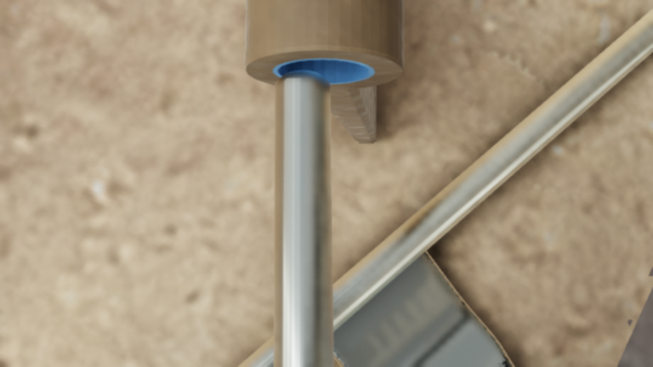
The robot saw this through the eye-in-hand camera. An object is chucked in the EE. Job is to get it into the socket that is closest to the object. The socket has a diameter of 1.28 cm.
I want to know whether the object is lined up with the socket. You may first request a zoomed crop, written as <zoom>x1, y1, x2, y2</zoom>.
<zoom>160, 20, 470, 330</zoom>
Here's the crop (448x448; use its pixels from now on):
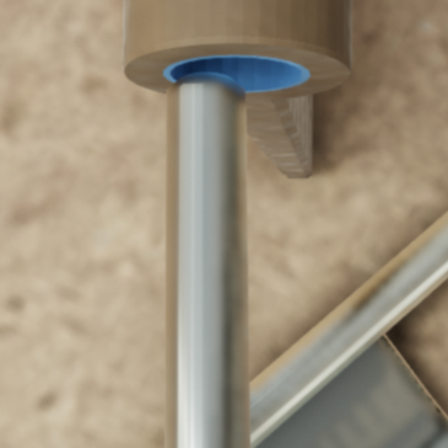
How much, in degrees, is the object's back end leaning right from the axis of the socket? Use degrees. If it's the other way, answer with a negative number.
1
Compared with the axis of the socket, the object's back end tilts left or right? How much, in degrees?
right, 1°
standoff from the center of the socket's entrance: 0.002 m
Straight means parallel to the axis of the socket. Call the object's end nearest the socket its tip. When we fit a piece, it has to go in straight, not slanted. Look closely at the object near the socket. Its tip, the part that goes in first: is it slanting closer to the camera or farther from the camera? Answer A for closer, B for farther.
B
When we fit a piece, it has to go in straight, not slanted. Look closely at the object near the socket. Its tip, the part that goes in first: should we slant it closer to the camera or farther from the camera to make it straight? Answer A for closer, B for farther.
A
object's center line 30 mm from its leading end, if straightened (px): (201, 409)
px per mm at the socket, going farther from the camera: 2.6
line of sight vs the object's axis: 68°
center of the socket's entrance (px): (236, 75)
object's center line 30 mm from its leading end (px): (207, 408)
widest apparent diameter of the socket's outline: 133 px
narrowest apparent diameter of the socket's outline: 34 px
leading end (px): (205, 83)
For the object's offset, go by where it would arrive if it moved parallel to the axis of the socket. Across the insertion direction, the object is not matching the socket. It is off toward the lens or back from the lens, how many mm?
Toward the lens, 3 mm.
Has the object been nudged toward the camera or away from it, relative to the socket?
Toward it
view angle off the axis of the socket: 76°
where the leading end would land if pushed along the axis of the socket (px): (206, 66)
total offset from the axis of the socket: 0.004 m
